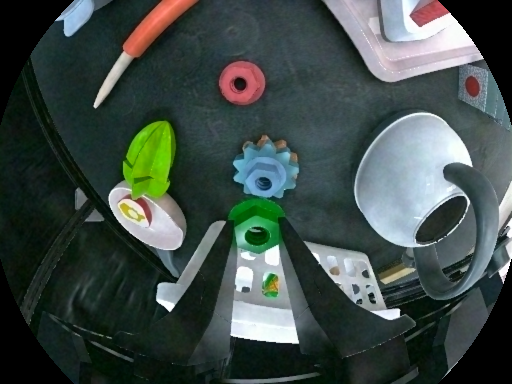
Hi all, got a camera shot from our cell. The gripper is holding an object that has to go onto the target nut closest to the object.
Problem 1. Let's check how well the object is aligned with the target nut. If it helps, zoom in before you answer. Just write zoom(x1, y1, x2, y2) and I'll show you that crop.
zoom(180, 130, 320, 270)
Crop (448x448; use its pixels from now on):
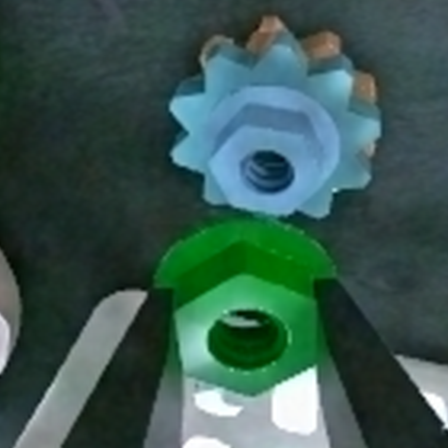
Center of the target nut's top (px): (266, 173)
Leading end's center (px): (245, 298)
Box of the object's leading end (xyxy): [152, 215, 337, 366]
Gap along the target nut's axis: 37.1 mm
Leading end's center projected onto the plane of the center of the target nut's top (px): (267, 174)
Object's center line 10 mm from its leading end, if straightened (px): (237, 341)

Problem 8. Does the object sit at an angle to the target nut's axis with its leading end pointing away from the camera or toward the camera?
Away

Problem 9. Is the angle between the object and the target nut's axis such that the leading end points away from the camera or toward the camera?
Away

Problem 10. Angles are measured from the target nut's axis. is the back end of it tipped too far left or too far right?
right

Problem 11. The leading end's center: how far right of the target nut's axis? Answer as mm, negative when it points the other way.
0.3

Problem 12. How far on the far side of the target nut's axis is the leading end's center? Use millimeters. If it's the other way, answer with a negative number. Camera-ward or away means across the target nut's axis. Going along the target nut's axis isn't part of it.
0.5
